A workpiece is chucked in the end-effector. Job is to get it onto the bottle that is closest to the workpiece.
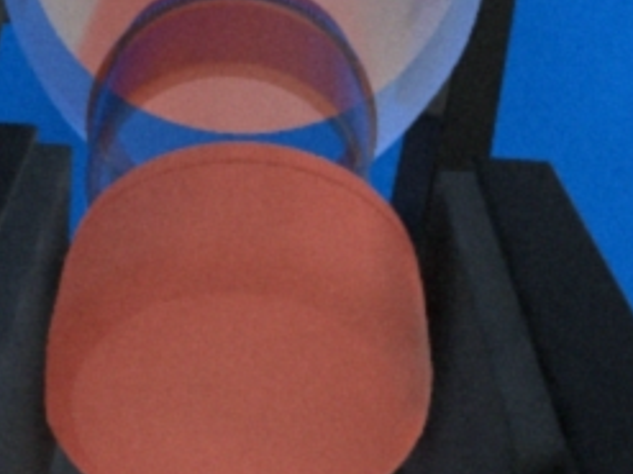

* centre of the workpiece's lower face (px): x=243, y=276
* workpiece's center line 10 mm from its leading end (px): x=238, y=365
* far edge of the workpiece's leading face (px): x=237, y=400
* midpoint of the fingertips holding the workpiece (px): x=243, y=300
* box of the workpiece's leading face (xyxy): [67, 135, 417, 400]
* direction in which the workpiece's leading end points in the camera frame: [-0.01, -0.49, 0.87]
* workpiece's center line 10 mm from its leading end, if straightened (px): x=241, y=345
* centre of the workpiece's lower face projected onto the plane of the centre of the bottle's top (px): x=244, y=240
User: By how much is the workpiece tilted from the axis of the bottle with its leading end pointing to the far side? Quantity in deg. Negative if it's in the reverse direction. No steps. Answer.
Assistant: -11
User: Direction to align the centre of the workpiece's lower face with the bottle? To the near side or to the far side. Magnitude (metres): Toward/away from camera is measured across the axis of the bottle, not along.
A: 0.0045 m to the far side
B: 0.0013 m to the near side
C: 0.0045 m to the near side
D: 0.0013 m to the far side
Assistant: C
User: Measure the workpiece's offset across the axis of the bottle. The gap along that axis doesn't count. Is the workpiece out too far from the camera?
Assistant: Yes
